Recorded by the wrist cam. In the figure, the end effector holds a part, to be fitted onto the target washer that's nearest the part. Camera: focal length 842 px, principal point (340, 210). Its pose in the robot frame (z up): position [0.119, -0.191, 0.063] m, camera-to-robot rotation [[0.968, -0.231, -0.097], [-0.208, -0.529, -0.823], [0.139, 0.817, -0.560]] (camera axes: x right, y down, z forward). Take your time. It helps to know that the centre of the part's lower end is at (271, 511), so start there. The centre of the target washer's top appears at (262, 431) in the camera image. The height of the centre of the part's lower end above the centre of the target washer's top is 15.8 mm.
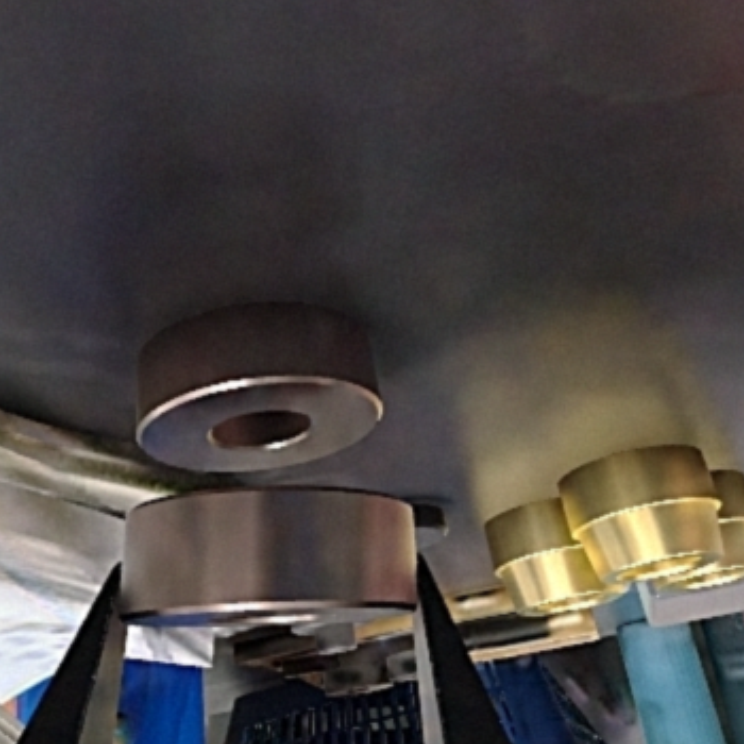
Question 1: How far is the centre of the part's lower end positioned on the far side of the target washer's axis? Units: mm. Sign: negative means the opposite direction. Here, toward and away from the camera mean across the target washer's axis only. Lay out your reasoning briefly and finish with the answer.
Leading end at (271, 511), target washer at (262, 431)
Gap along the axis ≈ 15.8 mm
Pushed straight on, it lands at (261, 405)
Its miss has a component of 25.8 px closer to the camera
Scale that way ≈ 2.35 px/mm
Offset = 25.8 / 2.35 = 11.0 mm
Final answer: -11.0
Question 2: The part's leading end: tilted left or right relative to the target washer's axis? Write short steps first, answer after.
Leading end at (271, 511)
10 mm back along its center line: (270, 589)
If it were straight, that would be at (278, 587)
The difference has a component of 7.3 px left
At about 7.49 px/mm, that's 7.3 / 7.49 = 1.0 mm
Its rear end leans asin(1.0 / 10) = 6° that way, so its leading end points right
Final answer: Right
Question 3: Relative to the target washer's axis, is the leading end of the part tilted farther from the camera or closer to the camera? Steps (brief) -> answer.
Leading end at (271, 511)
10 mm back along its center line: (270, 589)
If it were straight, that would be at (278, 587)
The difference has a component of 1.6 px farther from the camera
At about 1.5 px/mm, that's 1.6 / 1.5 = 1.1 mm
Its rear end leans asin(1.1 / 10) = 6° that way, so its leading end points closer to the camera
Final answer: Closer
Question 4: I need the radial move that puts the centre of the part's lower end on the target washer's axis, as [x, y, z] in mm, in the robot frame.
[-3.0, -10.5, 0.0]
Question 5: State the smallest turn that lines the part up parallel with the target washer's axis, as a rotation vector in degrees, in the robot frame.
[-4, 7, 0]
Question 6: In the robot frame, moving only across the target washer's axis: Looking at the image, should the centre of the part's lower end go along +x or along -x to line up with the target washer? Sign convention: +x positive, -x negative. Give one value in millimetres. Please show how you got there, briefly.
Move right ≈ -0.3 mm, along [0.97, -0.25, 0.00]
Move farther from the camera ≈ 11.0 mm, along [-0.25, -0.97, 0.00]
x: -0.3 × 0.97 + 11.0 × -0.25 = -3.0 mm
Final answer: -3.0
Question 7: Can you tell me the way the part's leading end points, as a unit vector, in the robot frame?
[0.12, 0.08, -0.99]
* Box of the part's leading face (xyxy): [127, 484, 411, 532]
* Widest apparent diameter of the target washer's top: 249 px
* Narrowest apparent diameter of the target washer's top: 88 px
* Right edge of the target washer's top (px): (383, 417)
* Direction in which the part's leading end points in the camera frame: [-0.04, -0.88, 0.48]
